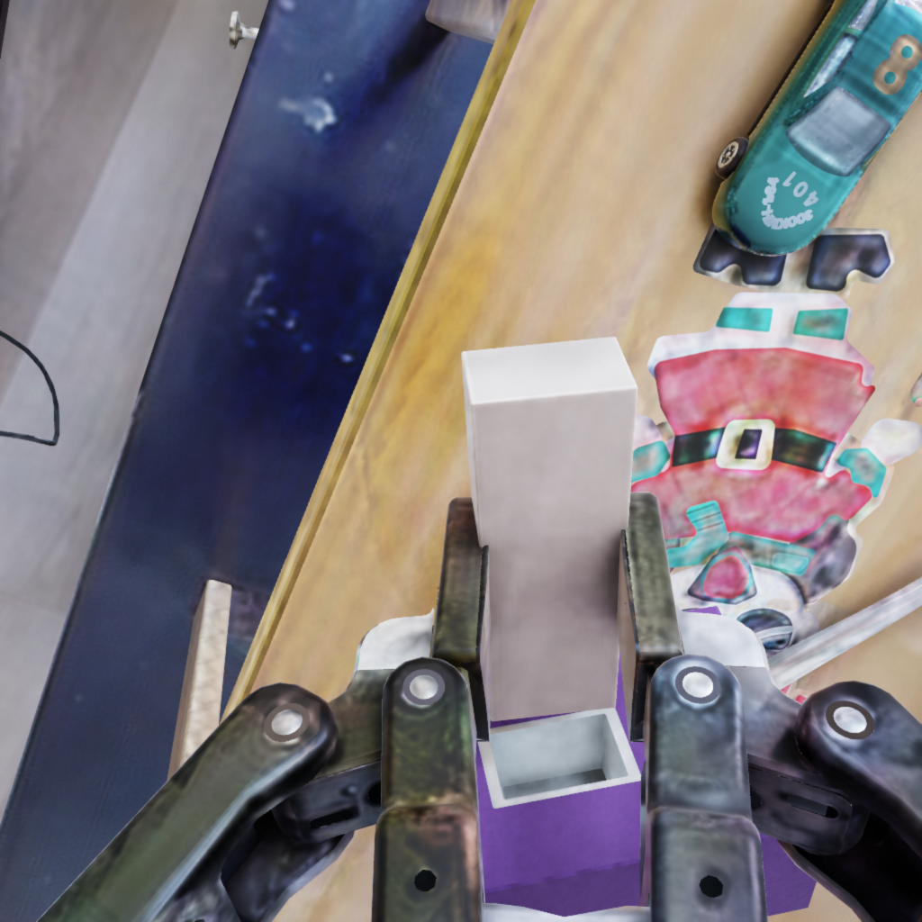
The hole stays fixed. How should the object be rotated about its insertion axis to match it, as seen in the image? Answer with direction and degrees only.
counterclockwise 5 degrees

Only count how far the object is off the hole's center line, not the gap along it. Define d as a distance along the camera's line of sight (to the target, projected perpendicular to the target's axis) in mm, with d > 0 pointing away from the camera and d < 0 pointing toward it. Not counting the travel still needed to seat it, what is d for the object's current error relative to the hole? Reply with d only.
5.9

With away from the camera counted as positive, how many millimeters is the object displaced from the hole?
5.9 mm

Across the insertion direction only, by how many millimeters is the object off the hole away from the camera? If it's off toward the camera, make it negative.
+5.9 mm

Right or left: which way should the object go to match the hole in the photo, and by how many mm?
Right, 1.9 mm

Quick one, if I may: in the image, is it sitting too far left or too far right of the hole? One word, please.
left

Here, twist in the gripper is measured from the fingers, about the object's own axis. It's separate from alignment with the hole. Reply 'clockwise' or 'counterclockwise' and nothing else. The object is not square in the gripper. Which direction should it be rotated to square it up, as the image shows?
clockwise

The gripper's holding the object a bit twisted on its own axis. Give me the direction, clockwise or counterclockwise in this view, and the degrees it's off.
Counterclockwise, 8°

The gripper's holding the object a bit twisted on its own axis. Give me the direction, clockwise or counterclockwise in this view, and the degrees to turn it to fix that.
Clockwise, 8°
